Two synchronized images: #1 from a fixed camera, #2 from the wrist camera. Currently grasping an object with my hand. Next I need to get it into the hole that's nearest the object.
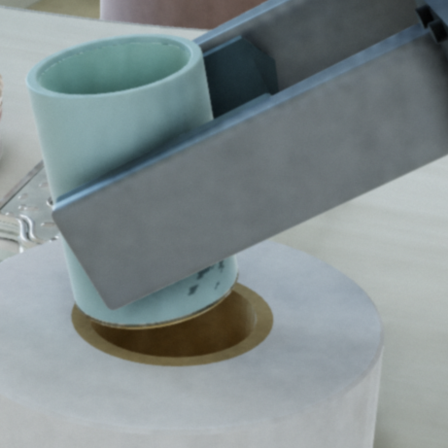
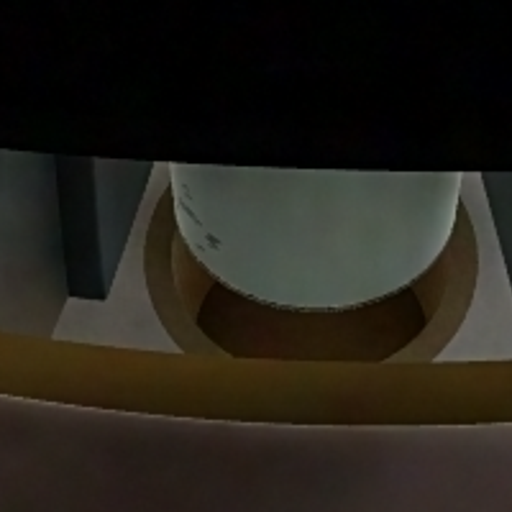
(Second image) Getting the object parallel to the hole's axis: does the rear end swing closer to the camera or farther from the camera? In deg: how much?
11° closer

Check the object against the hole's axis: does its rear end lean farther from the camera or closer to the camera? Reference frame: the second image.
Farther

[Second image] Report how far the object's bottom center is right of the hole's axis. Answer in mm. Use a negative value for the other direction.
0.5

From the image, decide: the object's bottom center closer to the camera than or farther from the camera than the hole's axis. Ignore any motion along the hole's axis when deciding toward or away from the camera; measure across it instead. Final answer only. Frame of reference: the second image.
Farther

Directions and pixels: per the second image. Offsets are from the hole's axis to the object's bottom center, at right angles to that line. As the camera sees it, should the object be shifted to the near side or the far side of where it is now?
the near side

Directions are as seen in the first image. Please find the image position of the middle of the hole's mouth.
(173, 315)

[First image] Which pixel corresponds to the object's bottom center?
(158, 289)

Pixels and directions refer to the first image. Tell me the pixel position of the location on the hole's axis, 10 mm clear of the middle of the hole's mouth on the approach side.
(175, 270)

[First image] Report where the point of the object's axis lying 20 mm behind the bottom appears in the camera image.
(140, 199)

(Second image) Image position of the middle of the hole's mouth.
(311, 251)

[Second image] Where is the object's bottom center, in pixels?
(315, 206)

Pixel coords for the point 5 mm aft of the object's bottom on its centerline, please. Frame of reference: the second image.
(315, 178)

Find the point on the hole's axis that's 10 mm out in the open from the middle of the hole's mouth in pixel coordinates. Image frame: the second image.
(310, 212)

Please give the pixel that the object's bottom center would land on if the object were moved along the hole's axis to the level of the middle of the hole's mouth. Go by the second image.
(314, 229)

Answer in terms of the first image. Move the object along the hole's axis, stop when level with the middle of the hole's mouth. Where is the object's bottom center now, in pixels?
(157, 314)

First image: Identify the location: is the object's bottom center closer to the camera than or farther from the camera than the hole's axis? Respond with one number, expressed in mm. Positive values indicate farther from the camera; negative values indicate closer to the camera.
0.0
